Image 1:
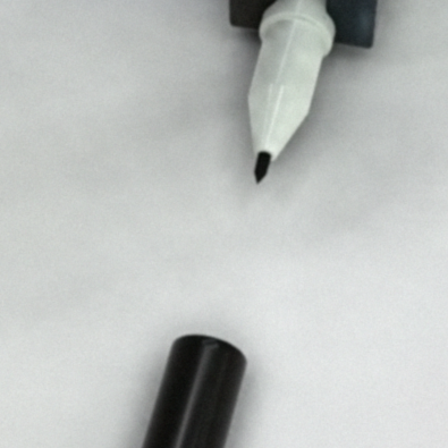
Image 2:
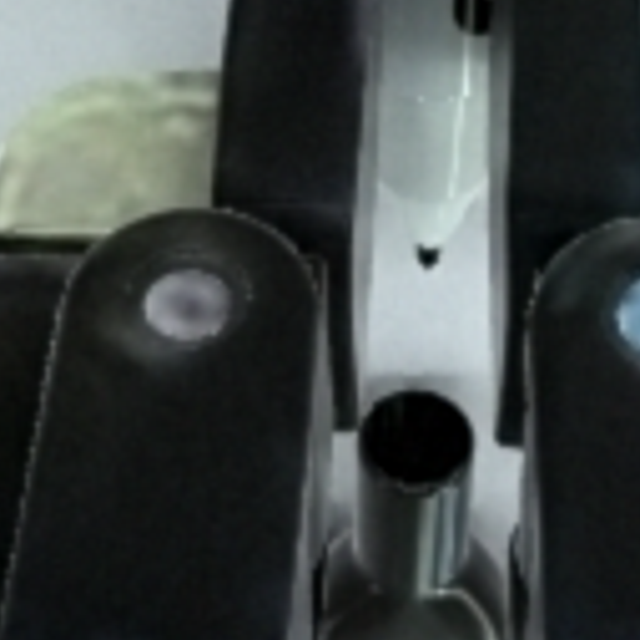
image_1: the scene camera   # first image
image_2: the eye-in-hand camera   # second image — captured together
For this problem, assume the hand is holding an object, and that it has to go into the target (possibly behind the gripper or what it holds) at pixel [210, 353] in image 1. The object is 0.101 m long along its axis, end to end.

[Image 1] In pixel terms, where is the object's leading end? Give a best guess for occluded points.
x=257, y=185

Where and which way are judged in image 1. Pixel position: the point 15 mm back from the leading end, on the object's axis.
x=279, y=97

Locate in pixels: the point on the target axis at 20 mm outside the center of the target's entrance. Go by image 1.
x=245, y=224

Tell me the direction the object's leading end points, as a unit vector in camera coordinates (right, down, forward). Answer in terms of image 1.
[-0.21, 0.87, -0.45]

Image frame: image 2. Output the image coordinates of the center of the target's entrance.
x=416, y=437

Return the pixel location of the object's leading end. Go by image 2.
x=427, y=272

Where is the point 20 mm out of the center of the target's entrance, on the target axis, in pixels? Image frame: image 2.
x=422, y=293

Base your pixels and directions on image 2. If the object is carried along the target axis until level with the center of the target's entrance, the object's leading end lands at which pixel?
x=419, y=457

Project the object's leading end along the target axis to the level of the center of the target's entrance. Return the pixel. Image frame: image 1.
x=212, y=346

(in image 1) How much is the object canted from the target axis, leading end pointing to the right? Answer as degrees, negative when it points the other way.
1

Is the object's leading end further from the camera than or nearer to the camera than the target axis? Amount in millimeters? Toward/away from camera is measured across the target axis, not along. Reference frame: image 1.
1.9 mm nearer

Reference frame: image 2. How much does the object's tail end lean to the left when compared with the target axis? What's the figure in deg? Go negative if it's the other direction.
1

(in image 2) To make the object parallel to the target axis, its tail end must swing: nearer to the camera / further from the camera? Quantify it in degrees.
1° further
